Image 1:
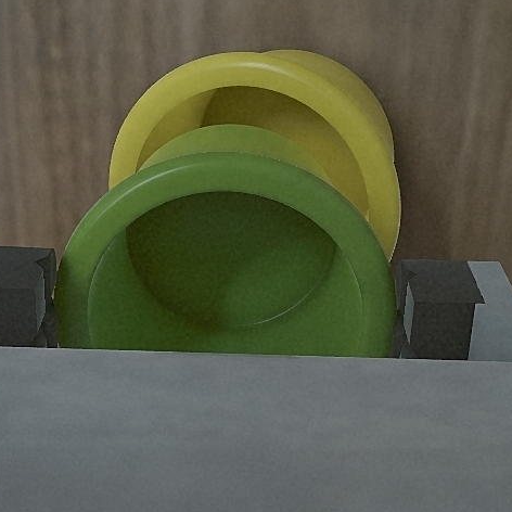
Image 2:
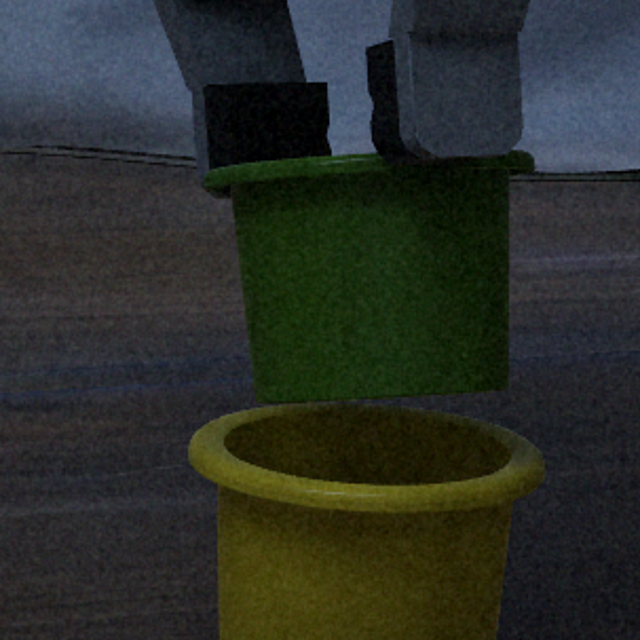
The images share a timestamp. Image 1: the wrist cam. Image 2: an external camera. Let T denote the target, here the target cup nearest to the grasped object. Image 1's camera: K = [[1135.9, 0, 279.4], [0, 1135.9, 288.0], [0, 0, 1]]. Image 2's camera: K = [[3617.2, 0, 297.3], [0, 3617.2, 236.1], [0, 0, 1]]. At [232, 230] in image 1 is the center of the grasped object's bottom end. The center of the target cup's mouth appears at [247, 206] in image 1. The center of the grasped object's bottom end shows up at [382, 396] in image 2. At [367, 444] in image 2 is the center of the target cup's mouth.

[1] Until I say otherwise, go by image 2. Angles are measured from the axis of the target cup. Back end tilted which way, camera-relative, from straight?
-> Away from the camera.

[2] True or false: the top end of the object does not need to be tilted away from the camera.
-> True

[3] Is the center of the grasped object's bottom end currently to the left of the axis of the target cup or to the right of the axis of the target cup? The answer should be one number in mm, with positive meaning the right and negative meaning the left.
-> 1.9

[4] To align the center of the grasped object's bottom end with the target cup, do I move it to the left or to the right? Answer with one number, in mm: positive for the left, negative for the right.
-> 1.9

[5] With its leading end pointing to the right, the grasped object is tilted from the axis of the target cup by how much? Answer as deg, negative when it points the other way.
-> 6

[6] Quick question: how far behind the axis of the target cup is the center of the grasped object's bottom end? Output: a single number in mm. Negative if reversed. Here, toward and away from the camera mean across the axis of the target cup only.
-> 0.2

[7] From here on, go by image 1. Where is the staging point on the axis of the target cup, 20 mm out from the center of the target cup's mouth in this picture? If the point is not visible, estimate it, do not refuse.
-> [215, 246]

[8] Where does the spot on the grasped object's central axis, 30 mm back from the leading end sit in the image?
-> [226, 304]

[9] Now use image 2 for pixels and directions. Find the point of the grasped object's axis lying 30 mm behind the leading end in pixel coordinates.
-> [371, 202]

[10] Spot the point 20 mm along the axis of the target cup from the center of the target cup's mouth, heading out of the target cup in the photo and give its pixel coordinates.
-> [374, 318]

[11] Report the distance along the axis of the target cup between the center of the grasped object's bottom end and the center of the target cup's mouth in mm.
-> 7.7 mm

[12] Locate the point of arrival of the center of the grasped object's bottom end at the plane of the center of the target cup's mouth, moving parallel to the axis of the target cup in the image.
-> [379, 445]

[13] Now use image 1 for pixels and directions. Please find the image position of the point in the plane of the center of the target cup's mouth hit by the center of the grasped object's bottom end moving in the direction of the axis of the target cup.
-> [244, 215]
